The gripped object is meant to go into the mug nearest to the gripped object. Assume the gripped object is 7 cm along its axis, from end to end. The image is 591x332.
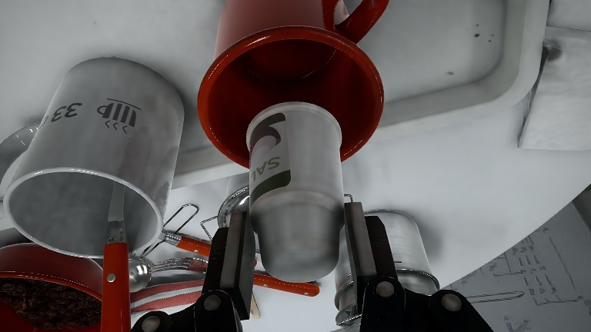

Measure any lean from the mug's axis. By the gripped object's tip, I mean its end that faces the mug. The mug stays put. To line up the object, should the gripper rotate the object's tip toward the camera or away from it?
Rotate the tip 2° away from the camera.
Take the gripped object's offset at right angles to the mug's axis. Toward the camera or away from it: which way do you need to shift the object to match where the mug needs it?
Toward
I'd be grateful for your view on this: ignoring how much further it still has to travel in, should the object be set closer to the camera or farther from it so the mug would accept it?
closer
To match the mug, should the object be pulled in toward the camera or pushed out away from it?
Pulled in
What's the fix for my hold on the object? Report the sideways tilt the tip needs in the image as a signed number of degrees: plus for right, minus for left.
-2°
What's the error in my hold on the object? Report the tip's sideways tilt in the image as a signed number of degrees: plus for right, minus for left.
2°
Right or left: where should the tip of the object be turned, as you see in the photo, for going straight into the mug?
left
